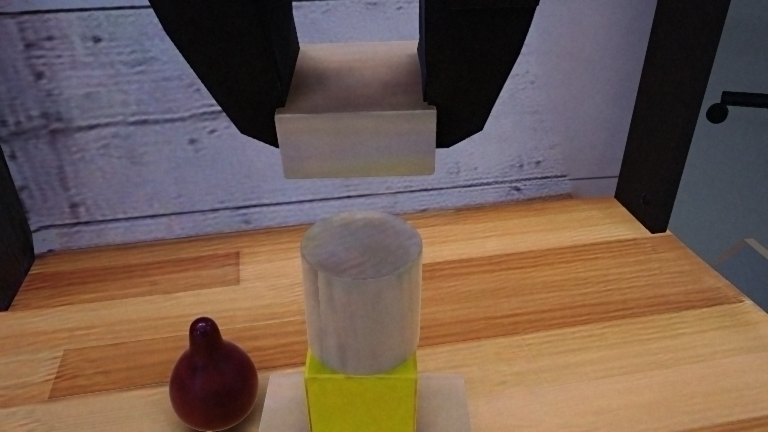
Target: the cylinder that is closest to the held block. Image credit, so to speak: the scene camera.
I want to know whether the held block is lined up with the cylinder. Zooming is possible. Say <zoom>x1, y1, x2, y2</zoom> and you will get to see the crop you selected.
<zoom>180, 30, 530, 380</zoom>
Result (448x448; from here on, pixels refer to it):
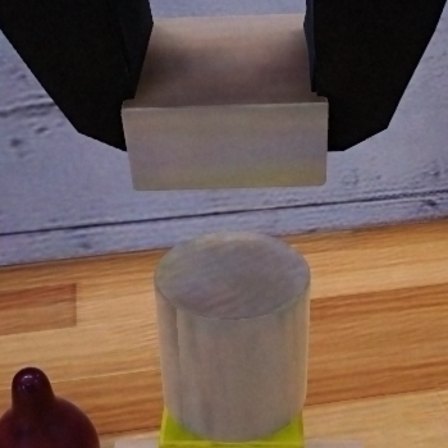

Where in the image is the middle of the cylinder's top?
[232, 270]

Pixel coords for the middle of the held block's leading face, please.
[231, 136]

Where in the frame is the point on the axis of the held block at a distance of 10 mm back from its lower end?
[228, 83]

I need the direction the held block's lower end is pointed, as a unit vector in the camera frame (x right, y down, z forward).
[0.03, 0.77, 0.64]

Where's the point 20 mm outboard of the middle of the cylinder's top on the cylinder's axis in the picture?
[230, 174]

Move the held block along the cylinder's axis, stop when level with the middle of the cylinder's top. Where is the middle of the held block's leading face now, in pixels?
[234, 276]

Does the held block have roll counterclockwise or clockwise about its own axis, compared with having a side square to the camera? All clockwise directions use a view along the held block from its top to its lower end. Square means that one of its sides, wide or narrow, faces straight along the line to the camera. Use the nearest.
Clockwise

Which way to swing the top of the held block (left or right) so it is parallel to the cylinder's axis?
Right

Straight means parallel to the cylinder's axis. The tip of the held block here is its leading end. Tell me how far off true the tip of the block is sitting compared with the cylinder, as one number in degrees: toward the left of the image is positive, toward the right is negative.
-2°

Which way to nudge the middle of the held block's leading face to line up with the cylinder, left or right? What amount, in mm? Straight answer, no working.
0 mm

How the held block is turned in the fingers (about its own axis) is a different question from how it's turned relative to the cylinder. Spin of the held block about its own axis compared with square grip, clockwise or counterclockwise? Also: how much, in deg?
0°

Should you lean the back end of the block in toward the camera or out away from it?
away

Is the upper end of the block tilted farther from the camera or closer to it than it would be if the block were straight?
closer

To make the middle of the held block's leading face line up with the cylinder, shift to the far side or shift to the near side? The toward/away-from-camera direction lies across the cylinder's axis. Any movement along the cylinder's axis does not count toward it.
Far side

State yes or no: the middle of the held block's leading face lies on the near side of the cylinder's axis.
Yes
